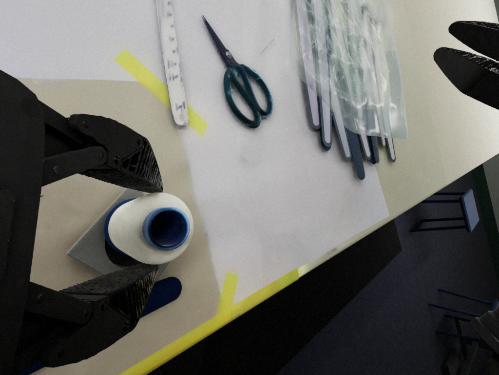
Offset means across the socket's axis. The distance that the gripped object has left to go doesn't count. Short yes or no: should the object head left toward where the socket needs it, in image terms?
No

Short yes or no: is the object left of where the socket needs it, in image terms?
Yes

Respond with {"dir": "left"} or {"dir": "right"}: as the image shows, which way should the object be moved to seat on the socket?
{"dir": "right"}

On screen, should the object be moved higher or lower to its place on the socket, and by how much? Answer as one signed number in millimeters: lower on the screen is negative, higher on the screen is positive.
-14 mm
